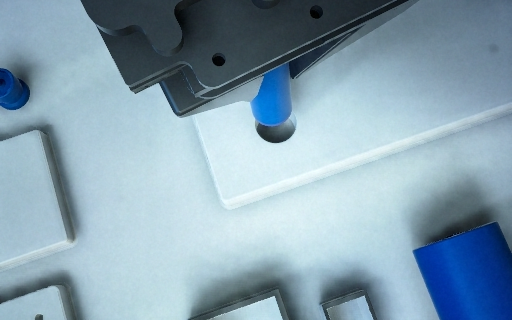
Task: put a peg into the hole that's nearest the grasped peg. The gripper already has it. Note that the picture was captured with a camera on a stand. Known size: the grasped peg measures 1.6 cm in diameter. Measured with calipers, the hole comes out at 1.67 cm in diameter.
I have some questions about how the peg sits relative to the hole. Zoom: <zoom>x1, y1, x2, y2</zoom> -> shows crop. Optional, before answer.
<zoom>210, 60, 330, 180</zoom>
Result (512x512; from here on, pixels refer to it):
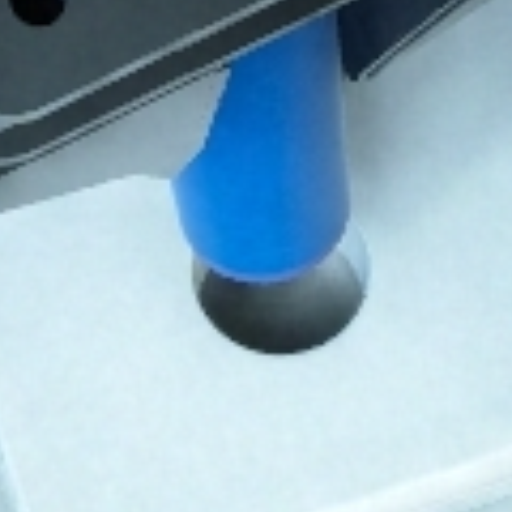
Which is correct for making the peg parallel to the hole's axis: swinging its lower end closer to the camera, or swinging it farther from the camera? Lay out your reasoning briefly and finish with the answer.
If it were straight, the peg would be seen about 18° from end-on
It's seen about 25° from end-on
Its rear end leans 25 - 18 = 7° farther from the camera, so its lower end points closer to the camera
So: farther
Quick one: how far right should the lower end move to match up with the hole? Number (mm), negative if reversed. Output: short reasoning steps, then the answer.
Lower end at (264, 205), hole at (280, 268)
Gap along the axis ≈ 8.0 mm
Pushed straight in, it lands at (265, 231)
Its miss has a component of 14.4 px left
Scale that way ≈ 10.45 px/mm
Offset = 14.4 / 10.45 = 1.4 mm
So: +1.4
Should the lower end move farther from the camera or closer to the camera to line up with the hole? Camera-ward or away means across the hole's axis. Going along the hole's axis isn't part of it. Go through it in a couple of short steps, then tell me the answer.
Lower end at (264, 205), hole at (280, 268)
Gap along the axis ≈ 8.0 mm
Pushed straight in, it lands at (265, 231)
Its miss has a component of 37.0 px farther from the camera
Scale that way ≈ 10.0 px/mm
Offset = 37.0 / 10.0 = 3.7 mm
So: closer
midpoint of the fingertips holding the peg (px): (228, 60)
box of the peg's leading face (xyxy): [178, 128, 350, 285]
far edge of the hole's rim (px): (278, 184)
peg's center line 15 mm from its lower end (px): (253, 132)
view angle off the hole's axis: 17°
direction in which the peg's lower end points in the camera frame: [0.09, 0.34, 0.94]
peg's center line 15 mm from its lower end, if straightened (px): (262, 151)
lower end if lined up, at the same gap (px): (280, 243)
